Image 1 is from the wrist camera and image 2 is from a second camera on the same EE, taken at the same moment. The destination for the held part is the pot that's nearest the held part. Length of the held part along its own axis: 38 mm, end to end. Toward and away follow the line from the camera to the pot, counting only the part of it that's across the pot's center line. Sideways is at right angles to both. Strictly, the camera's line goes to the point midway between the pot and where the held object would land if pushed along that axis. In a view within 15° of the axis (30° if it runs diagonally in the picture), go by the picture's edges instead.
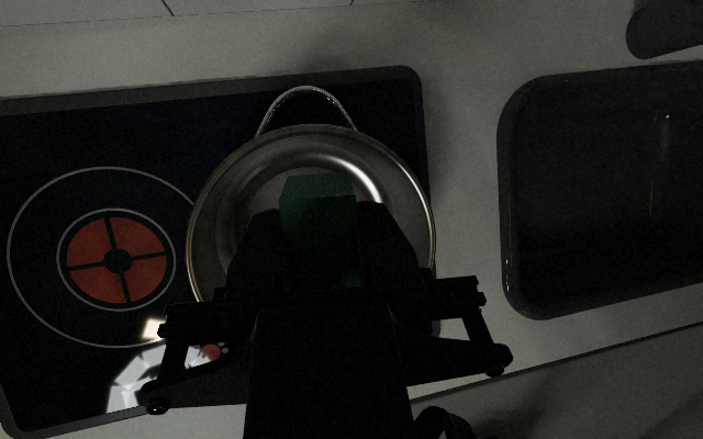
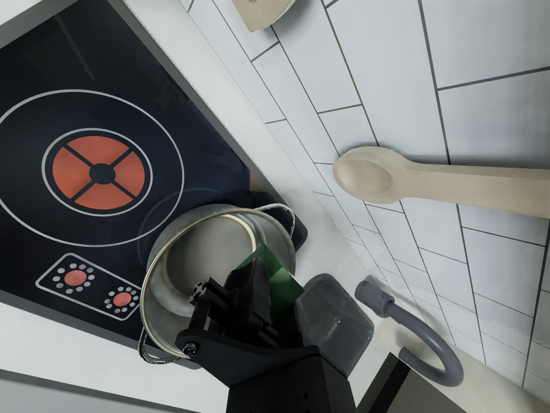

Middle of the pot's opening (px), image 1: (319, 253)
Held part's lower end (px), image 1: (320, 212)
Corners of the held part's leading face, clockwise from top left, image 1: (287, 175), (346, 171), (351, 246), (296, 251)
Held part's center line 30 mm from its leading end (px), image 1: (321, 237)
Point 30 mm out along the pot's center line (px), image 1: (328, 273)
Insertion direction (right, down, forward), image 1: [-0.20, -0.17, 0.96]
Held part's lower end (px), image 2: (256, 269)
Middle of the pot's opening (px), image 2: (232, 285)
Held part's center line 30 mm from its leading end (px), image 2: (268, 292)
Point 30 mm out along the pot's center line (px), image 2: (249, 308)
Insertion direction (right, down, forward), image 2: [-0.53, -0.21, 0.82]
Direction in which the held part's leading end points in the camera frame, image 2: [-0.35, -0.23, 0.91]
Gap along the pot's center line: 6 mm
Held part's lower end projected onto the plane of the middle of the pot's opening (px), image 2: (252, 266)
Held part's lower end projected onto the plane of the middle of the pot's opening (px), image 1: (319, 210)

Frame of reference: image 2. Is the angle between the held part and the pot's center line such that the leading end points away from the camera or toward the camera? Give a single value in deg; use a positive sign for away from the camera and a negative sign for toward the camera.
+6

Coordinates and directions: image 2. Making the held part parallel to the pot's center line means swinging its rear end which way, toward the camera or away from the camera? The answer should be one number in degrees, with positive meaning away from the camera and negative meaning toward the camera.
+6

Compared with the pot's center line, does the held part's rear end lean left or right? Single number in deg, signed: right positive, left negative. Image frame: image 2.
-10

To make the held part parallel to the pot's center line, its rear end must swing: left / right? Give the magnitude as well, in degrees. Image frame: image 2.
Right, 10°

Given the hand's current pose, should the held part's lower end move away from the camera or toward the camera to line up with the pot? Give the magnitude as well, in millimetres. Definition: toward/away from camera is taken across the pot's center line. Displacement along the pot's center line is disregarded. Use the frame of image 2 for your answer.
0 mm

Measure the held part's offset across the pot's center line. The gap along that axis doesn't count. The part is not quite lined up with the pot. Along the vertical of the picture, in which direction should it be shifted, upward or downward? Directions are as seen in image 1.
Downward

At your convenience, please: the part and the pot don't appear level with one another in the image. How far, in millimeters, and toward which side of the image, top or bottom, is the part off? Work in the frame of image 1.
Toward the top, 21 mm
